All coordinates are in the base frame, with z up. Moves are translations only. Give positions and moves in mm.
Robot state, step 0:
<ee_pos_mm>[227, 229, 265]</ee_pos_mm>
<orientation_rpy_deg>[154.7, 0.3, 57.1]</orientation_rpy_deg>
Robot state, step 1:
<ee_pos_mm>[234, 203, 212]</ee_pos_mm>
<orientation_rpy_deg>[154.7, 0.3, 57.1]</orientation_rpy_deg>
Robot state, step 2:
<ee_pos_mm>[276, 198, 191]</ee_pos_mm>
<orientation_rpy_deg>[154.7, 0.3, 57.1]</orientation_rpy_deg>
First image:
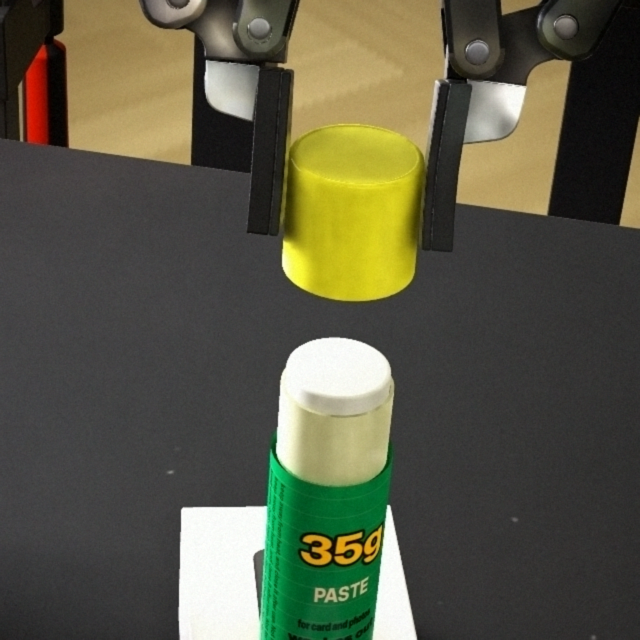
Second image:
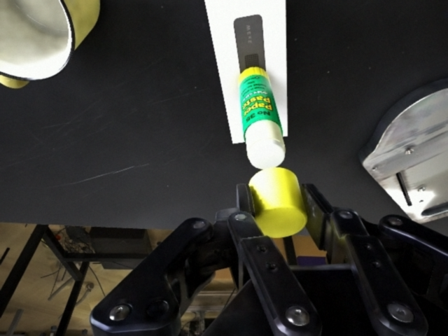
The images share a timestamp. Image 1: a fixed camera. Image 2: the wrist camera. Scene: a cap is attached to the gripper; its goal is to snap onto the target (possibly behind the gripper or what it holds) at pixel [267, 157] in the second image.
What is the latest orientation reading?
[154.7, 0.3, 57.1]
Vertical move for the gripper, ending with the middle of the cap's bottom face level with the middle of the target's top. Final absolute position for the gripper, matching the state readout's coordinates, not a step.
[276, 198, 164]
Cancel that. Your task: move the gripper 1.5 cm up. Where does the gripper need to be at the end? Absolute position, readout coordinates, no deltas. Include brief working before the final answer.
Now at [276, 198, 191]
Move by [0, 0, 15]
x: 276 + 0 = 276
y: 198 + 0 = 198
z: 191 + 15 = 206
Answer: [276, 198, 206]
